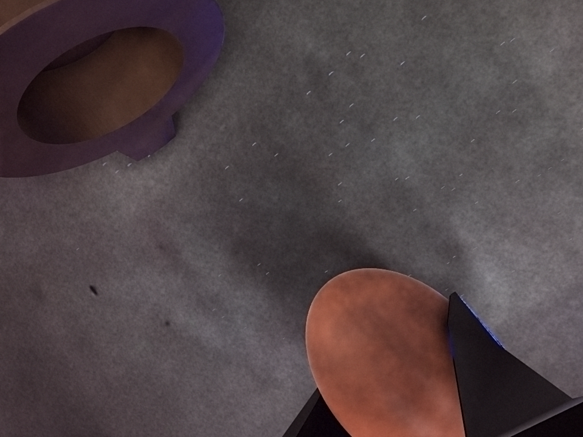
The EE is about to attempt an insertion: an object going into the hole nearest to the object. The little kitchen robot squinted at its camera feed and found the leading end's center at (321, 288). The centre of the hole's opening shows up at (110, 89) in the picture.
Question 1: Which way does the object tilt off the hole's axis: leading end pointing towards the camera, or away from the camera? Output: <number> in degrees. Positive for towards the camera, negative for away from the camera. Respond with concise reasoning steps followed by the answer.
If it were straight, the object would be seen about 95° from end-on
It's seen about 95° from end-on
Its rear end leans 95 - 95 = 0°
Final answer: 0
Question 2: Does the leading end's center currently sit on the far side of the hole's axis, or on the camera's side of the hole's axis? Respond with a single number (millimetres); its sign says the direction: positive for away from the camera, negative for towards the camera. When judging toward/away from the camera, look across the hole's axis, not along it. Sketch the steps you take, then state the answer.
Leading end at (321, 288), hole at (110, 89)
Gap along the axis ≈ 77.1 mm
Pushed straight in, it lands at (147, 81)
Its miss has a component of 12.9 px away from the camera
Scale that way ≈ 1.94 px/mm
Offset = 12.9 / 1.94 = 6.6 mm
Final answer: 6.6
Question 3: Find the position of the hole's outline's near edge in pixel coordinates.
(71, 48)
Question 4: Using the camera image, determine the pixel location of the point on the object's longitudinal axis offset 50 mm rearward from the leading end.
(455, 414)
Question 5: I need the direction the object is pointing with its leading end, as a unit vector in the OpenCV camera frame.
[-0.73, -0.68, 0.03]
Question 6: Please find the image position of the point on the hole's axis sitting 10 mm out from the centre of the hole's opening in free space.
(134, 117)
